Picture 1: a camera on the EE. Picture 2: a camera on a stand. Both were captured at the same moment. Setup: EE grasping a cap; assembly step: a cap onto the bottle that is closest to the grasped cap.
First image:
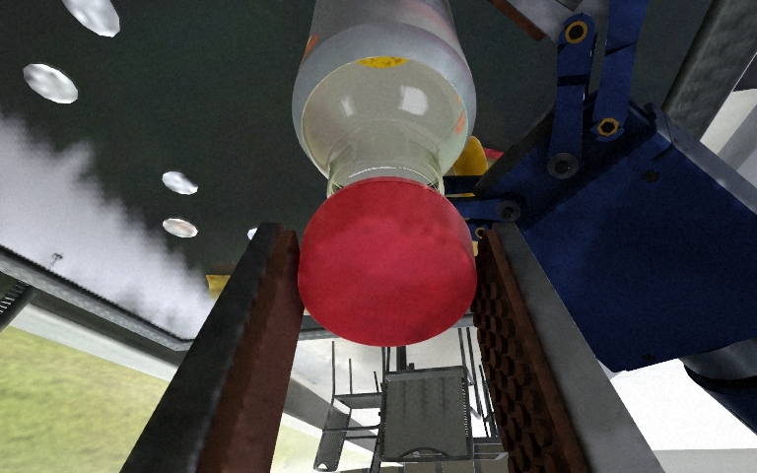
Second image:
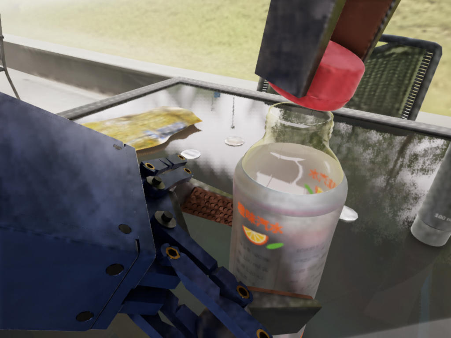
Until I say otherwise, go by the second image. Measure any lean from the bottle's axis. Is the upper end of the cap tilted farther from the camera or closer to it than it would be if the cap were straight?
closer
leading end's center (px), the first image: (386, 242)
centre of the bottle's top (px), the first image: (385, 207)
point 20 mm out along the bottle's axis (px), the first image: (386, 273)
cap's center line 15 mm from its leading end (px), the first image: (387, 285)
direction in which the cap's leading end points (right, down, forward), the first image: [0.01, -0.59, 0.81]
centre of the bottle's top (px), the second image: (300, 112)
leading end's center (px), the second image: (303, 88)
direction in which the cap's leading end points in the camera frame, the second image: [-0.25, 0.70, 0.67]
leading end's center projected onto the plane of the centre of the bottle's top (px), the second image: (299, 111)
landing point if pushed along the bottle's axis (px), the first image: (385, 208)
